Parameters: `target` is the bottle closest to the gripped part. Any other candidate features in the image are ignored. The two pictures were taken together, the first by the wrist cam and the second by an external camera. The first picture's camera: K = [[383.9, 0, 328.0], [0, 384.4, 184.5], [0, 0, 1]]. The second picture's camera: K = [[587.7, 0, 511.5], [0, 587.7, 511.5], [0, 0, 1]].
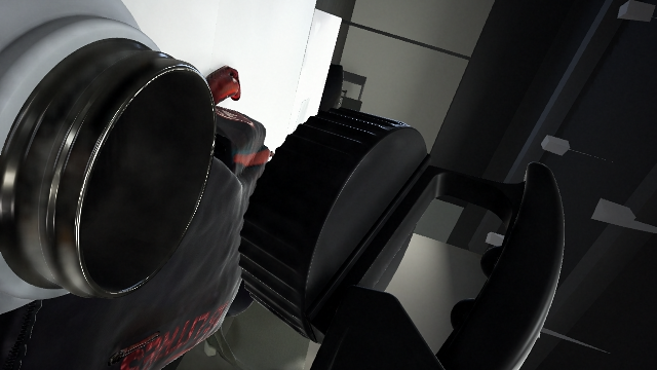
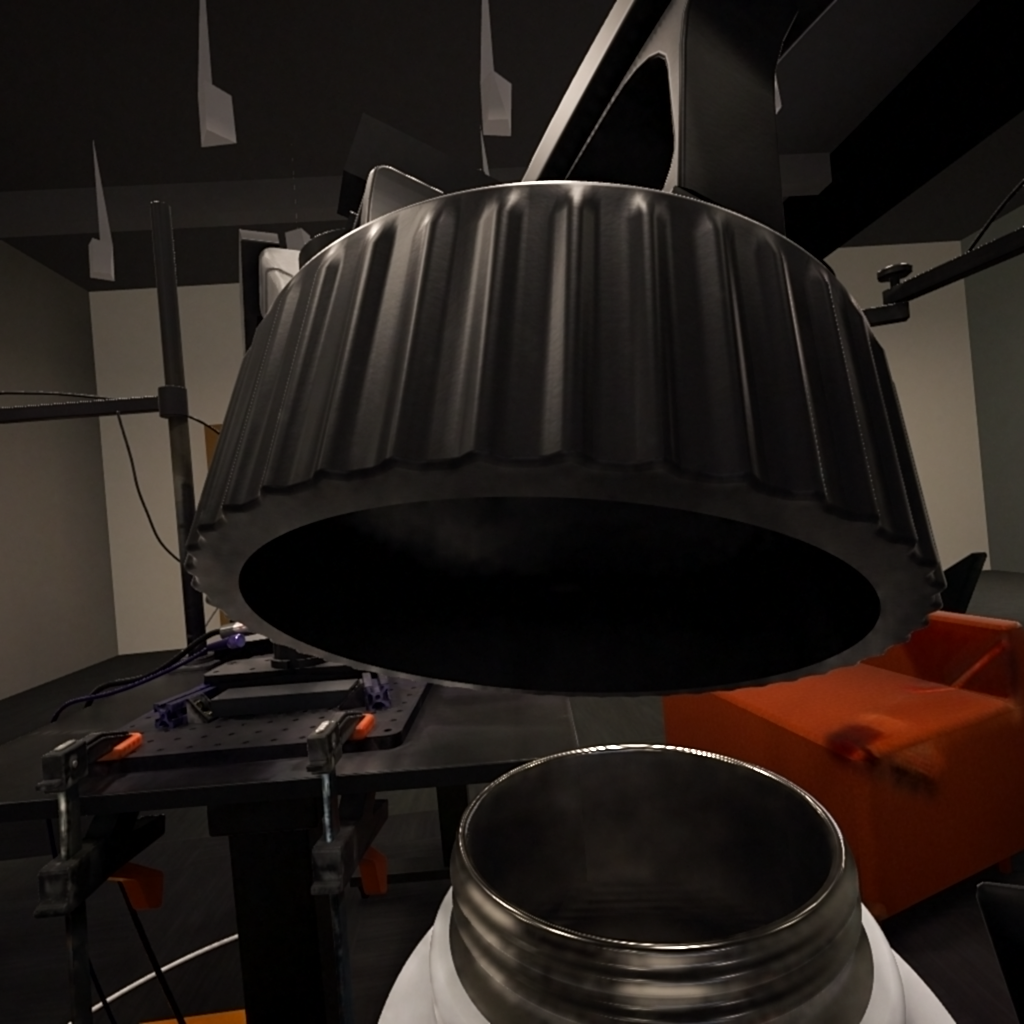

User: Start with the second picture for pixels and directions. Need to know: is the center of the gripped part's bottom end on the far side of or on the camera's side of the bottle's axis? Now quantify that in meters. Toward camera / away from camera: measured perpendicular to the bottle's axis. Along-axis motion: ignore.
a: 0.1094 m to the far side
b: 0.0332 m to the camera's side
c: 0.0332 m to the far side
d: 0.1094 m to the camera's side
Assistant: b

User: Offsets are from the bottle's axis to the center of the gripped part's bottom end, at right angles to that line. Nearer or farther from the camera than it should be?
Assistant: nearer

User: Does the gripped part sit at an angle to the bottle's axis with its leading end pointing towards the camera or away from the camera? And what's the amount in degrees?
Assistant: Towards, 28 degrees

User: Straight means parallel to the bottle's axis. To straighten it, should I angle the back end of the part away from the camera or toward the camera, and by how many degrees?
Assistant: Toward the camera, 28 degrees

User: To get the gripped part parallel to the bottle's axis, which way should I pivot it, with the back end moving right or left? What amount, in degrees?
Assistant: Left, 4 degrees

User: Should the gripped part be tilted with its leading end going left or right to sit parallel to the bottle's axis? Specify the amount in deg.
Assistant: Right, 4 degrees
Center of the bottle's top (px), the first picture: (165,182)
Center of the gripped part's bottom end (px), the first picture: (316,209)
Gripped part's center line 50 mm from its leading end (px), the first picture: (464,279)
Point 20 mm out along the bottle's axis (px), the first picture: (242,206)
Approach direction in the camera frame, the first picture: [-0.96, -0.29, 0.05]
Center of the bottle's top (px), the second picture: (638,814)
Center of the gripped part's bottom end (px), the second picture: (547,636)
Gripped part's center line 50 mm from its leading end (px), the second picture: (559,290)
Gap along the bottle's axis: 0.0354 m
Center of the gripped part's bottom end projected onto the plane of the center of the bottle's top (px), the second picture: (573,981)
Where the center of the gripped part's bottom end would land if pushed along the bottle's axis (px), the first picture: (215,178)

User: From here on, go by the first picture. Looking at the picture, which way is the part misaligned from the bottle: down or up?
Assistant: Up

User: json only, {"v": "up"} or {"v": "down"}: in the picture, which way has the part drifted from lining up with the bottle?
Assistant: {"v": "up"}
